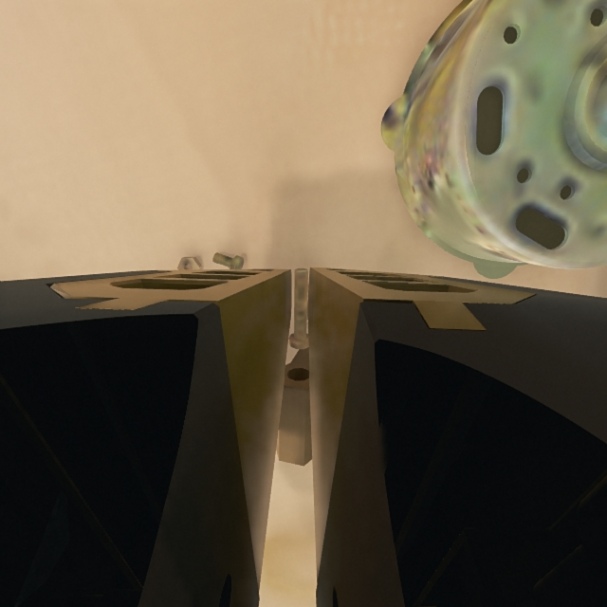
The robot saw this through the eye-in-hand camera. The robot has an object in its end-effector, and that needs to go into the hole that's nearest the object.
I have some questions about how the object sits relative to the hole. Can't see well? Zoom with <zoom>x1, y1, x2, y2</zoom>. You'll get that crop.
<zoom>180, 230, 360, 410</zoom>
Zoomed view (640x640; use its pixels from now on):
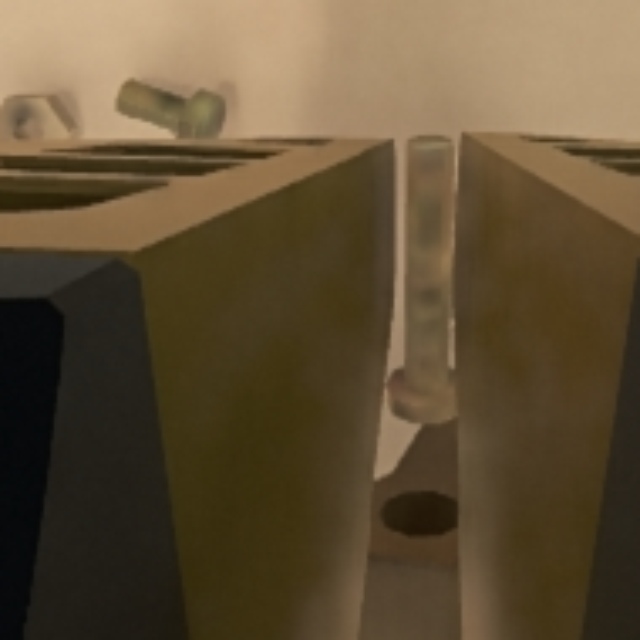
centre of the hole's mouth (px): (421, 513)
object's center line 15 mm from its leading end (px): (429, 242)
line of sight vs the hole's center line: 59 degrees
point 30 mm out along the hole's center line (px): (430, 177)
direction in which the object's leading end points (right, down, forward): [-0.02, 0.90, 0.43]
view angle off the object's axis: 57 degrees
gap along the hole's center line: 10.2 mm
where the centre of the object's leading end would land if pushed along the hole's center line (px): (422, 509)
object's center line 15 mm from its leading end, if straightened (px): (430, 233)

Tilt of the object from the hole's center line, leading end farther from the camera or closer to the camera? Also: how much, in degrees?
8 degrees farther

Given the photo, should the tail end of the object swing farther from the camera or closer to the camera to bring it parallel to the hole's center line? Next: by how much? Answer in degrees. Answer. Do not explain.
8 degrees farther
